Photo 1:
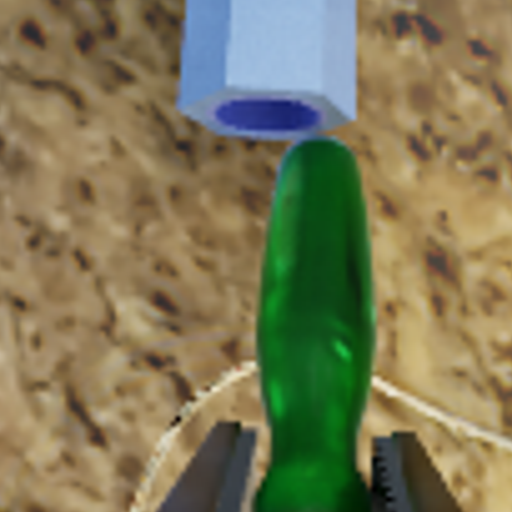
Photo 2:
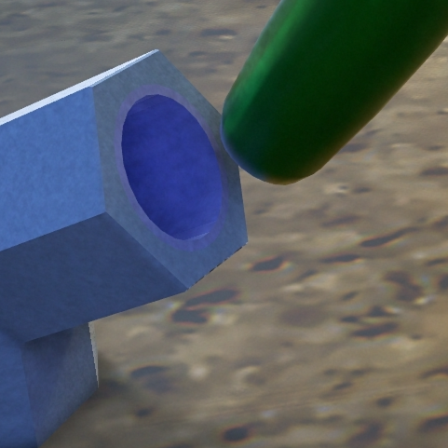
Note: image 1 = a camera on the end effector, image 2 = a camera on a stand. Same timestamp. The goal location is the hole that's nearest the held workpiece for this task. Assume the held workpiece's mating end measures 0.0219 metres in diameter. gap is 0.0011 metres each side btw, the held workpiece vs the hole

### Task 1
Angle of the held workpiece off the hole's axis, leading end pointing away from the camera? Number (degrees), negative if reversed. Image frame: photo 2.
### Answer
8
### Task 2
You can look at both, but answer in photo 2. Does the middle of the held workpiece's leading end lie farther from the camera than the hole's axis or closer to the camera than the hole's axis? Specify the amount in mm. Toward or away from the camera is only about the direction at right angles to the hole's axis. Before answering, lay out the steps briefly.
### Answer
Photo 2: leading end at [258, 153], hole at [173, 167]
Photo 1: leading end at [319, 154], hole at [267, 115]
Let g be the gap along the axis, d the offset away from photo 2's camera, and s the offset downward in photo 2
s ≈ 2.8 mm
In photo 2 it looks 13.6 mm out along the axis: 0.8 g + 0.6 d = 13.6
In photo 1 it looks 12.4 mm across the axis (right is positive): 0.98 d - 0.21 s = 12.4
Solving: g = 7.1 mm, d = 13.3 mm
Final answer: farther, 13.3 mm
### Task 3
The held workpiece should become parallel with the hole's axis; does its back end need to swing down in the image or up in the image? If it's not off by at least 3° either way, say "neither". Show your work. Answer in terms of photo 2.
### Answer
Leading end at [258, 153]
20 mm back along its center line: [321, 69]
If it were straight, that would be at [360, 116]
The difference has a component of 57.1 px up in the image
At about 6.51 px/mm, that's 57.1 / 6.51 = 8.8 mm
Its back end leans asin(8.8 / 20) = 26° that way, so its leading end points down in the image
Final answer: down
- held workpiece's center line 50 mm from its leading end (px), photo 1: [316, 349]
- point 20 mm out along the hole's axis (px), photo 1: [263, 202]
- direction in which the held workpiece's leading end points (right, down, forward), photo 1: [-0.01, -0.64, 0.76]
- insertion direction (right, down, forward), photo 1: [0.01, -0.92, 0.39]
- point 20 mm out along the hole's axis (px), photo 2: [273, 129]
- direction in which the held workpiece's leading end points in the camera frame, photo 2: [-0.43, 0.59, 0.69]
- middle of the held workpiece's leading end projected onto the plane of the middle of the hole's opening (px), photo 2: [224, 166]
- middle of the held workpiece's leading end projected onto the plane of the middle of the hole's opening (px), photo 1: [319, 125]
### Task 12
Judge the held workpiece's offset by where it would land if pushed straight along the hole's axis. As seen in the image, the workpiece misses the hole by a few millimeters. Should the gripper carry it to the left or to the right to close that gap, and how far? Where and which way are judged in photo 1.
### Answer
To the left, 12.3 mm
